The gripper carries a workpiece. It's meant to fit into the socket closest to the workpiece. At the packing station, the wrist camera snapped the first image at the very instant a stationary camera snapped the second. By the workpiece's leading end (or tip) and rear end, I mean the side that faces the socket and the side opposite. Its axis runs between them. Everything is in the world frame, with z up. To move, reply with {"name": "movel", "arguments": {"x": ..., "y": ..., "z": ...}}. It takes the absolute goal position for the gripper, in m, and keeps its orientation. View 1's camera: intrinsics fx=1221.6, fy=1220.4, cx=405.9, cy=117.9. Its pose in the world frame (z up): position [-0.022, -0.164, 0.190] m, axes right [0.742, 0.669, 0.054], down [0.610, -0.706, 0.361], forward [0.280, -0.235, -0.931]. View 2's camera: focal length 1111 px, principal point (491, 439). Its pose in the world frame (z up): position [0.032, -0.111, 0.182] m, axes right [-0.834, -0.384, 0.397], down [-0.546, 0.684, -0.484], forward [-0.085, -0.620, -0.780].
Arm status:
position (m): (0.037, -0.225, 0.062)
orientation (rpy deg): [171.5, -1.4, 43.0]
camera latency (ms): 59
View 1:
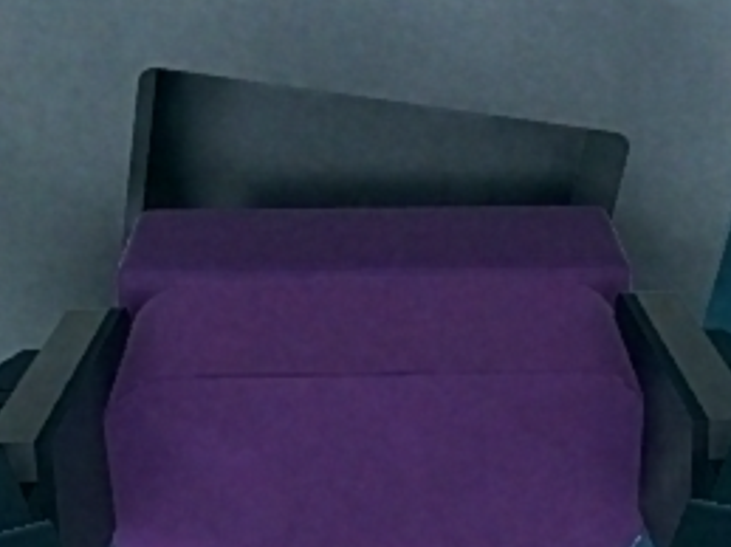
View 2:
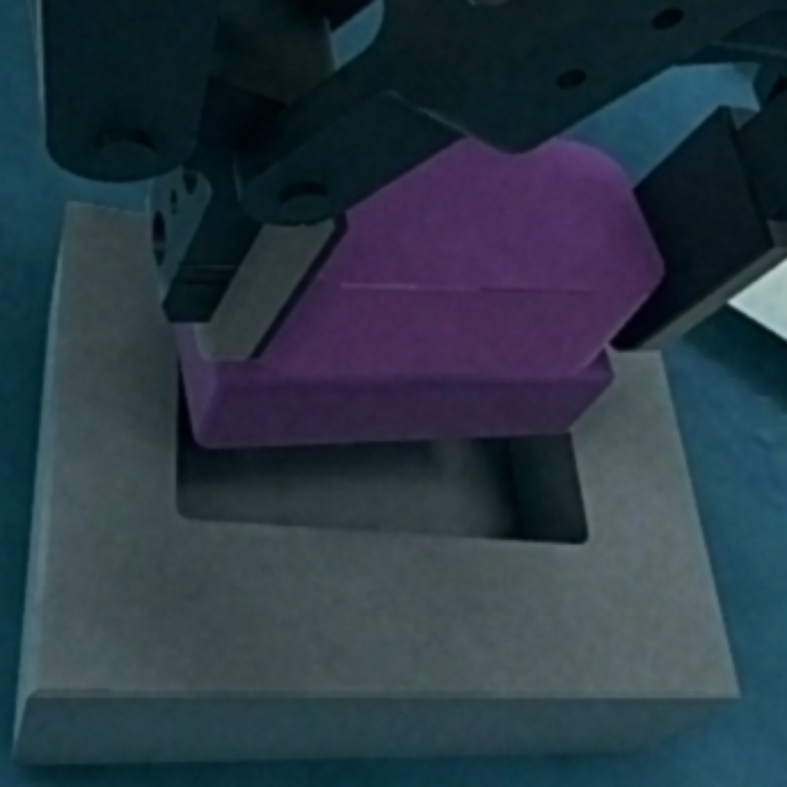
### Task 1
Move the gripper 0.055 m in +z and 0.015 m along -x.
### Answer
{"name": "movel", "arguments": {"x": 0.022, "y": -0.225, "z": 0.117}}
